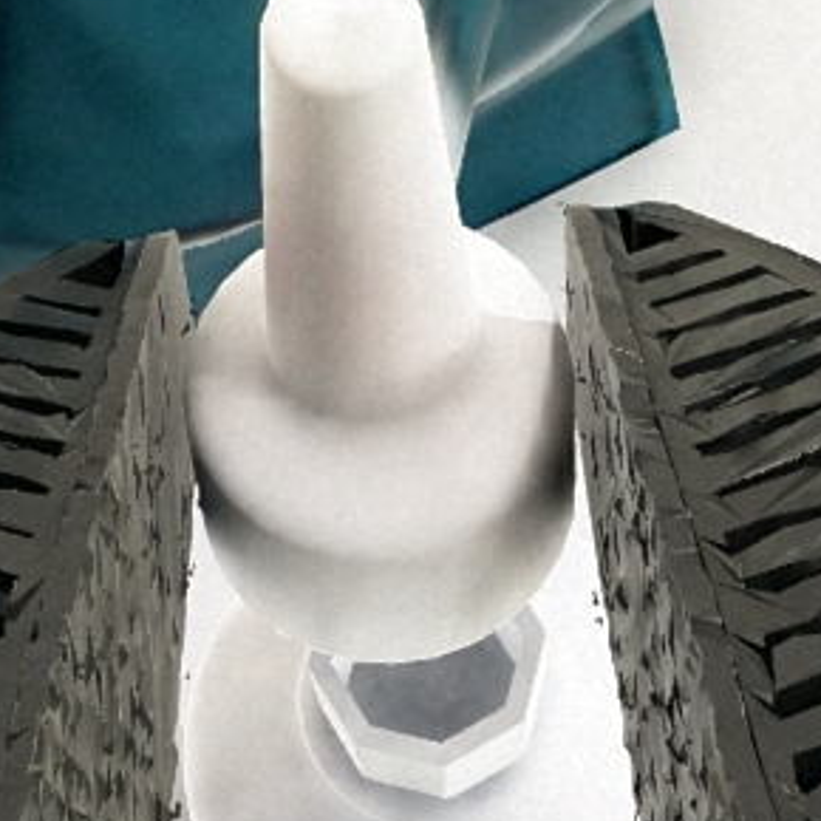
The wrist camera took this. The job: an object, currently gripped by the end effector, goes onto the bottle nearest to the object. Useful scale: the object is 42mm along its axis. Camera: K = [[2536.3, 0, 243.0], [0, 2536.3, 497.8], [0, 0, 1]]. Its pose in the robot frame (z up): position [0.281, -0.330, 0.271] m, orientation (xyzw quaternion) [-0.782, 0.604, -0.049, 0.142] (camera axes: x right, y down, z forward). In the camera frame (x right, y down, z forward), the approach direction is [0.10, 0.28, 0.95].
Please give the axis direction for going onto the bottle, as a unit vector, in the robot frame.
[0.00, 0.00, -1.00]
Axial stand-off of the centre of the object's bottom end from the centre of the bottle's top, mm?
Can't tell exactly when looking along the axis: roughly 20 to 37 mm. A look from the side would settle it.
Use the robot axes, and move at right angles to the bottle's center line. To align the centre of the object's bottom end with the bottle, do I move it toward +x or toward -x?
-x
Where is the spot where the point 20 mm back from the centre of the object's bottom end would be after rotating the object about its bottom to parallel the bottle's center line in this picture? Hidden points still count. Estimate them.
(370, 373)
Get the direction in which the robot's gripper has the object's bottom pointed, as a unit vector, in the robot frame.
[-0.16, -0.04, -0.99]
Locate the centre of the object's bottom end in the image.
(388, 499)
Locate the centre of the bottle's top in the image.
(427, 649)
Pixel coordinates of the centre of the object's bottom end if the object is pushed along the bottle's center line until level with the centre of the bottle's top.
(405, 615)
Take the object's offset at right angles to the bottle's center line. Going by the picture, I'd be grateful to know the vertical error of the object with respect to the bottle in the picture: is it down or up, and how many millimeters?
Up, 2.2 mm
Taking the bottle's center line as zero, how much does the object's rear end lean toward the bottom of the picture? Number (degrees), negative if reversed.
-9
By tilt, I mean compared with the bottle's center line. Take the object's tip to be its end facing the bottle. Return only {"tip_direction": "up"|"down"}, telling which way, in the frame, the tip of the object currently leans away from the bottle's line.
{"tip_direction": "down"}
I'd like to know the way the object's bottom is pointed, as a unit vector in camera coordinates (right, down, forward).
[0.09, 0.43, 0.90]
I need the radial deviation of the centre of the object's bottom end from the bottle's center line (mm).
2.6 mm
